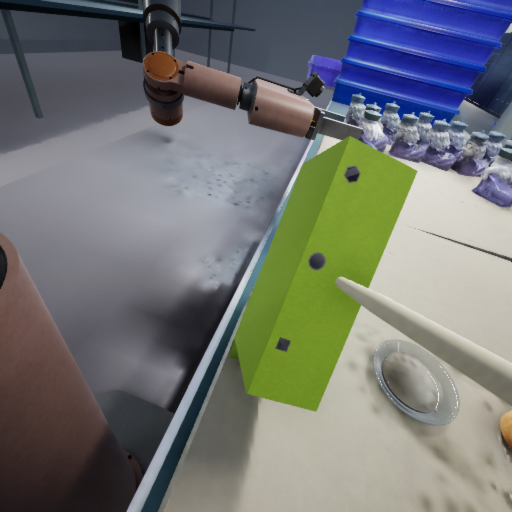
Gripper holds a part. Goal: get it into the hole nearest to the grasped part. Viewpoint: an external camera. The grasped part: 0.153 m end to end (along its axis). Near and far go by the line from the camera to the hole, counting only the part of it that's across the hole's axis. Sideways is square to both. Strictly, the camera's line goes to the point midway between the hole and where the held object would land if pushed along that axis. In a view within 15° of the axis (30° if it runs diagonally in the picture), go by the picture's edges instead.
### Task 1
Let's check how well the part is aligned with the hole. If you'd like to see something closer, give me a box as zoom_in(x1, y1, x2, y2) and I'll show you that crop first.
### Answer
zoom_in(270, 220, 390, 340)
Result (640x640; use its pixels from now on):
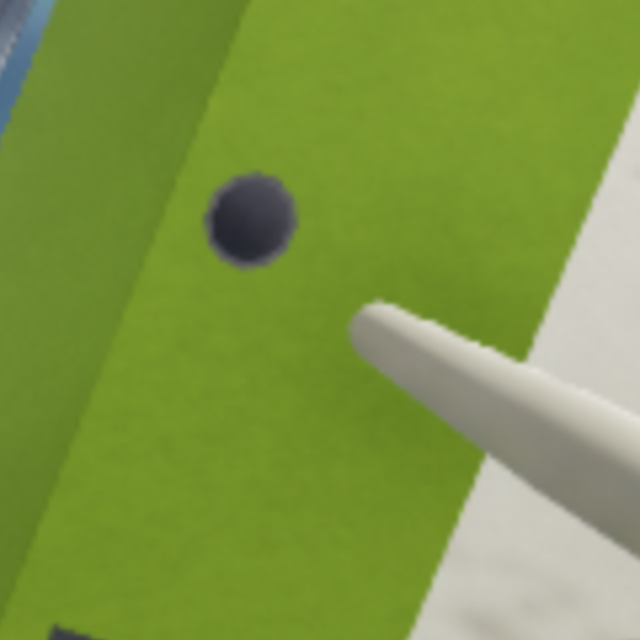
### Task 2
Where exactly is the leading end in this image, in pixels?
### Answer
x=372, y=328
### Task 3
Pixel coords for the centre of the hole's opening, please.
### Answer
x=250, y=221
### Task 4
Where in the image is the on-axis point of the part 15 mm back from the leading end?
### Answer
x=529, y=421
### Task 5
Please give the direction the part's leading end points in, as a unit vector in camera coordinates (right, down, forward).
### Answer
[-0.18, -0.19, 0.97]
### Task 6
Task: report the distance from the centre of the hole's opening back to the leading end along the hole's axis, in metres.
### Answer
0.018 m
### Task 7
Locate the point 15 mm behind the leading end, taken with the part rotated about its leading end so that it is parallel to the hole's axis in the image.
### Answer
x=528, y=402
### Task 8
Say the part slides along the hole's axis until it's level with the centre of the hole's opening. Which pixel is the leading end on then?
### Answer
x=249, y=269
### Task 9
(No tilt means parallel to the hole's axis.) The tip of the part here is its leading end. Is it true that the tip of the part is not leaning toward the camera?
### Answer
No
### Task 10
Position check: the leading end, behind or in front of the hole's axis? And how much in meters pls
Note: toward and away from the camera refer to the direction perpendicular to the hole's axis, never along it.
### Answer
behind, 0.001 m
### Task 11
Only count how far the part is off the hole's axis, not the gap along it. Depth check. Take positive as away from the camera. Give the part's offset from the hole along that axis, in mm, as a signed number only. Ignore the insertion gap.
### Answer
+1
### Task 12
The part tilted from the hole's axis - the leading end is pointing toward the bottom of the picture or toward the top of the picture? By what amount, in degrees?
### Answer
up, 2.9°
